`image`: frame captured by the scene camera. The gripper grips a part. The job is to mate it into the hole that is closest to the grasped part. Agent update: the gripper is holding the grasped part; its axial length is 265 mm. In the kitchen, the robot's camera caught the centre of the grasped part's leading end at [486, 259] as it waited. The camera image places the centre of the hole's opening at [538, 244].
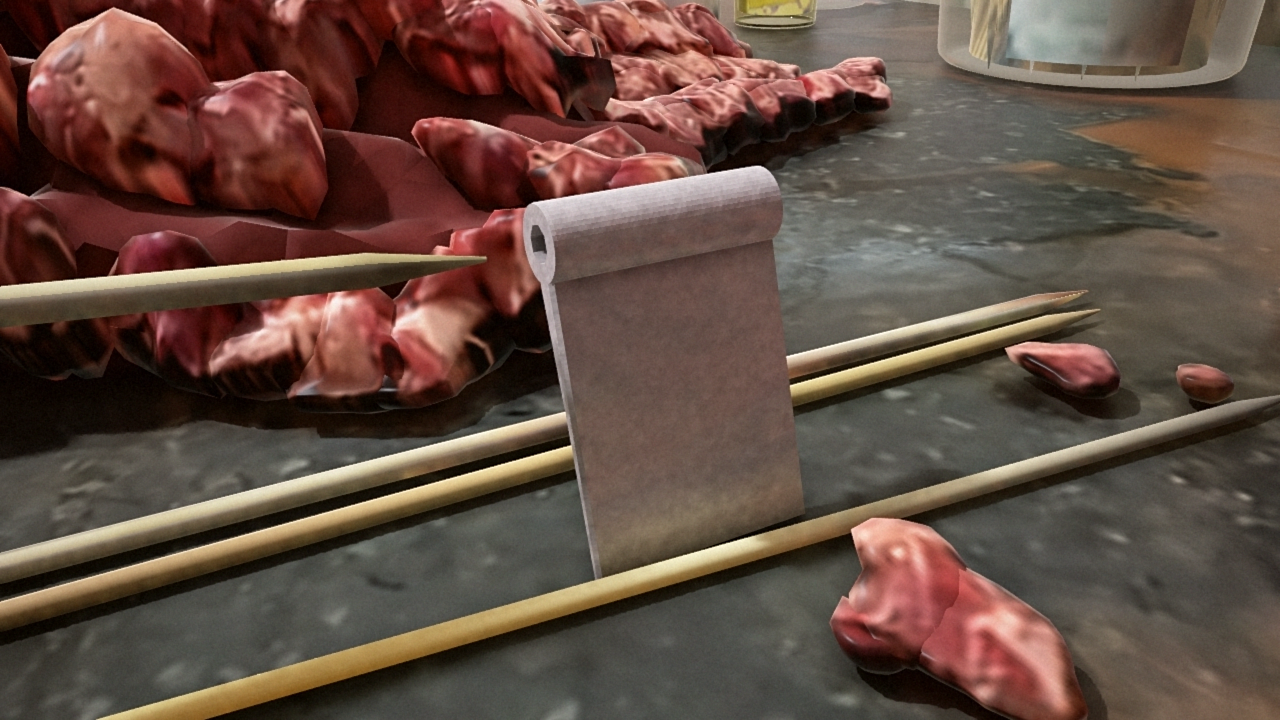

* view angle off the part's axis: 72.9°
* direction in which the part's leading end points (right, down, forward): [0.90, -0.14, 0.42]
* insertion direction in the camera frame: [0.88, -0.22, 0.42]
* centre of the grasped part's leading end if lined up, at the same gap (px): [488, 253]
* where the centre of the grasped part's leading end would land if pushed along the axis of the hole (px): [535, 250]
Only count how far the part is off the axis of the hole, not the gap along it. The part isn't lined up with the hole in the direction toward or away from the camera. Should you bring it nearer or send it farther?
Nearer
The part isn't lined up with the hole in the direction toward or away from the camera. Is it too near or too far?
Too far
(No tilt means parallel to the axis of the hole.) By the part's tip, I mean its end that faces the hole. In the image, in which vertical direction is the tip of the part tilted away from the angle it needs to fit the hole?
Down
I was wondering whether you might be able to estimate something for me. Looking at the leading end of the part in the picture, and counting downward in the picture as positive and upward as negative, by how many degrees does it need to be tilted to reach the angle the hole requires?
-4.6°
